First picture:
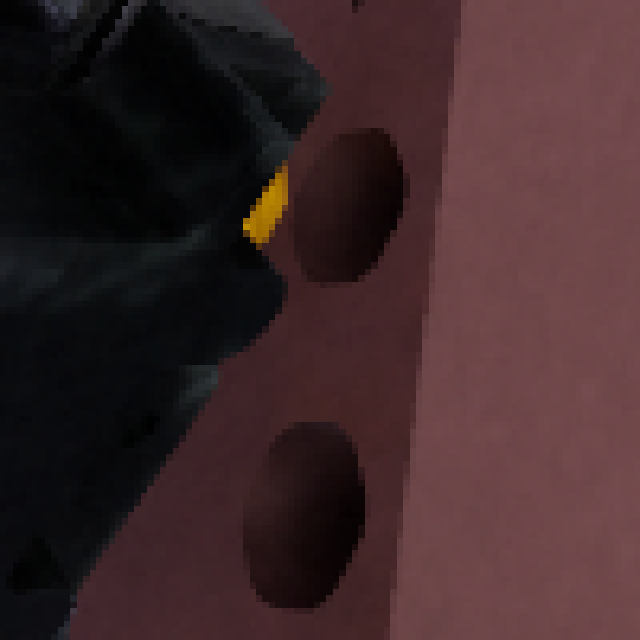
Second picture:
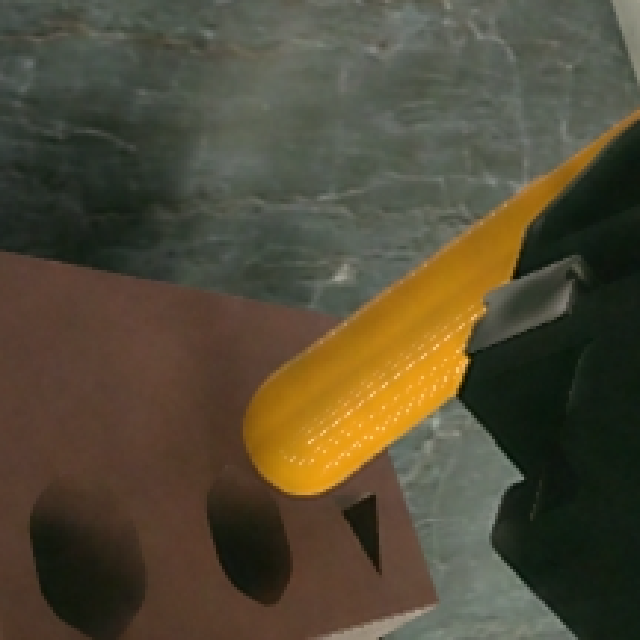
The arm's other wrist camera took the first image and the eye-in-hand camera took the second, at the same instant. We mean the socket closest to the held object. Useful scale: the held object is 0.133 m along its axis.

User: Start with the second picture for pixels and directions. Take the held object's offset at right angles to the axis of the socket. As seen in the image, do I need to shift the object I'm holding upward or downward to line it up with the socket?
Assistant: downward

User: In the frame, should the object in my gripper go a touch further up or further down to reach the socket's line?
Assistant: down

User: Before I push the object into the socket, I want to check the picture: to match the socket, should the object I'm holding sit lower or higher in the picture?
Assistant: lower

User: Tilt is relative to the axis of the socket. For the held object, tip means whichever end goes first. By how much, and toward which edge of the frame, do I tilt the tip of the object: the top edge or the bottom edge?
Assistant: 8° toward the top edge

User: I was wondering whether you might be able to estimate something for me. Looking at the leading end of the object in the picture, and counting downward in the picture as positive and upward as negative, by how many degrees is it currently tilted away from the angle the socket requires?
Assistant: +8°

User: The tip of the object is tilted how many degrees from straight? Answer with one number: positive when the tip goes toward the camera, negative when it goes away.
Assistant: +7°
